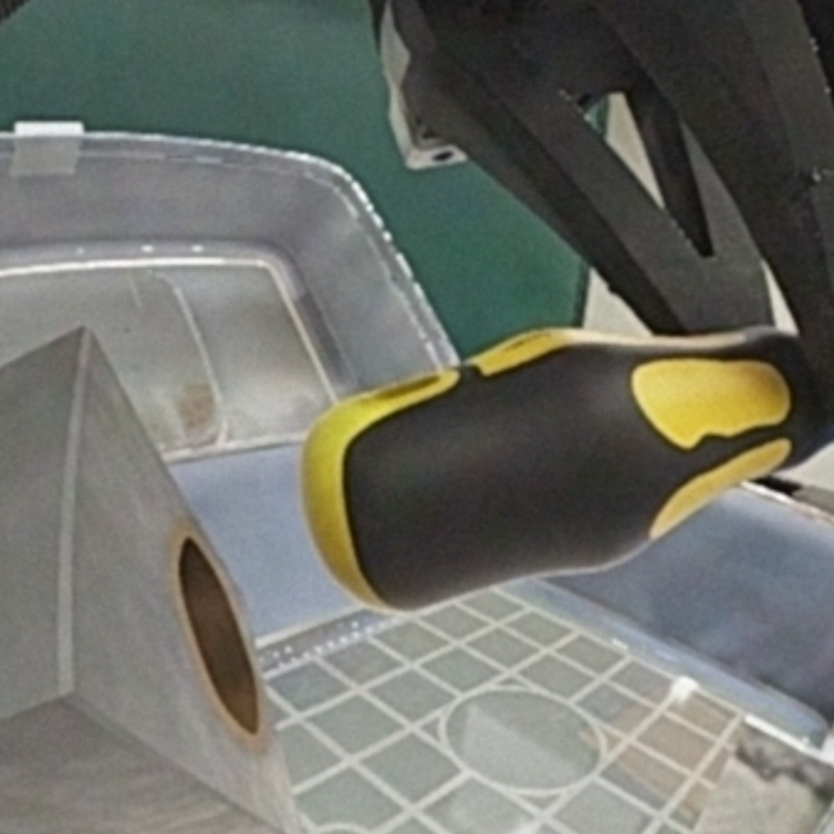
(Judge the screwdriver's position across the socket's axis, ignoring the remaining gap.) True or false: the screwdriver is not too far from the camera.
True
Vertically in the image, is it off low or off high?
High
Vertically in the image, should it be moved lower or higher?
Lower
